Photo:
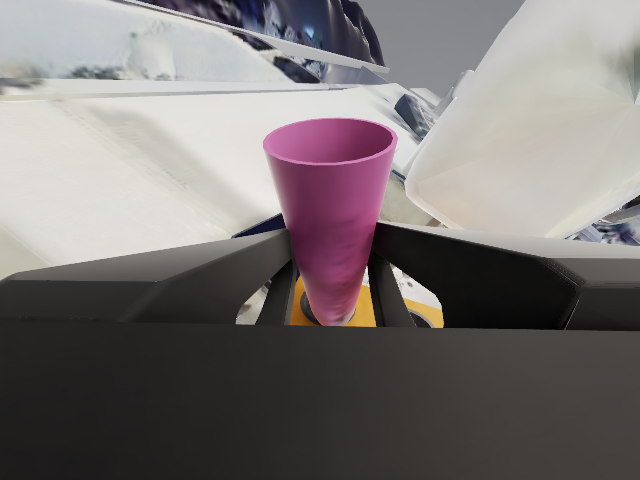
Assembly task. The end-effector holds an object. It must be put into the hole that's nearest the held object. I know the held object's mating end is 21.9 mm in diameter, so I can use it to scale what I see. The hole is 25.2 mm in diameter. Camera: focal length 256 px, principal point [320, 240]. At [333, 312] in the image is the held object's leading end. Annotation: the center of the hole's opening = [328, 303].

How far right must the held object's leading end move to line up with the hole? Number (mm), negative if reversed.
-3.5
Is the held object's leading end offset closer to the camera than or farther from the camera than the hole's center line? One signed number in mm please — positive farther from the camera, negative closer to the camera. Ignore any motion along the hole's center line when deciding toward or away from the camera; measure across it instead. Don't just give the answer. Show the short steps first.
Leading end at [333, 312], hole at [328, 303]
Gap along the axis ≈ 3.9 mm
Pushed straight in, it lands at [332, 317]
Its miss has a component of 13.2 px closer to the camera
Scale that way ≈ 1.57 px/mm
Offset = 13.2 / 1.57 = 8.4 mm
Answer: -8.4
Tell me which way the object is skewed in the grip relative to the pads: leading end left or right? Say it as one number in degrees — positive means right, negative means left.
1
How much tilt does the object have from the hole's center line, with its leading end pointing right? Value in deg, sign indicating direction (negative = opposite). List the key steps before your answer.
Leading end at [333, 312]
50 mm back along its center line: [332, 234]
If it were straight, that would be at [351, 228]
The difference has a component of 17.4 px left
At about 2.72 px/mm, that's 17.4 / 2.72 = 6.4 mm
Its tail end leans asin(6.4 / 50) = 7° that way, so its leading end points right
Answer: 7
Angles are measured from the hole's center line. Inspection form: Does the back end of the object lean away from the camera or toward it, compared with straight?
The back end leans 6° toward the camera.
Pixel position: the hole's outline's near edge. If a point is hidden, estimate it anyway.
[323, 323]
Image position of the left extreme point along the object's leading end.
[315, 310]
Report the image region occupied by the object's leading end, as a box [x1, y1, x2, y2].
[315, 297, 351, 329]
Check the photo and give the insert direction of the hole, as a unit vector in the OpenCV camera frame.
[-0.10, 0.80, 0.59]
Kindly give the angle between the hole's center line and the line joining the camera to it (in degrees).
40
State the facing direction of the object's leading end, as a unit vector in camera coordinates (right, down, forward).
[0.04, 0.76, 0.65]
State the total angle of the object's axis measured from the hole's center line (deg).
9
